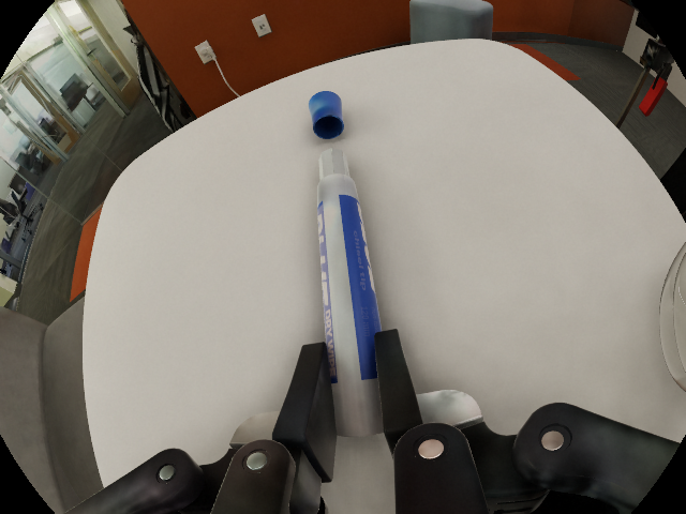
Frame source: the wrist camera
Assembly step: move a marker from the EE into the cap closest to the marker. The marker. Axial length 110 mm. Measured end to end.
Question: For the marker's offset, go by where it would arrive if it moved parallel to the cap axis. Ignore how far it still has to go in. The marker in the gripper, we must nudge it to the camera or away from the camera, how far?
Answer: To the camera, 4.0 mm.

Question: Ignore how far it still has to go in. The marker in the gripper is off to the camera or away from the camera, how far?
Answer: Away from the camera, 4.0 mm.

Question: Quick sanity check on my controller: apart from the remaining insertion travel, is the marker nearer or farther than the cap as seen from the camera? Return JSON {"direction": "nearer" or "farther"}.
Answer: {"direction": "farther"}

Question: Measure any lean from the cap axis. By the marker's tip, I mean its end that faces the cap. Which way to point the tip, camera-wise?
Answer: Toward the camera.
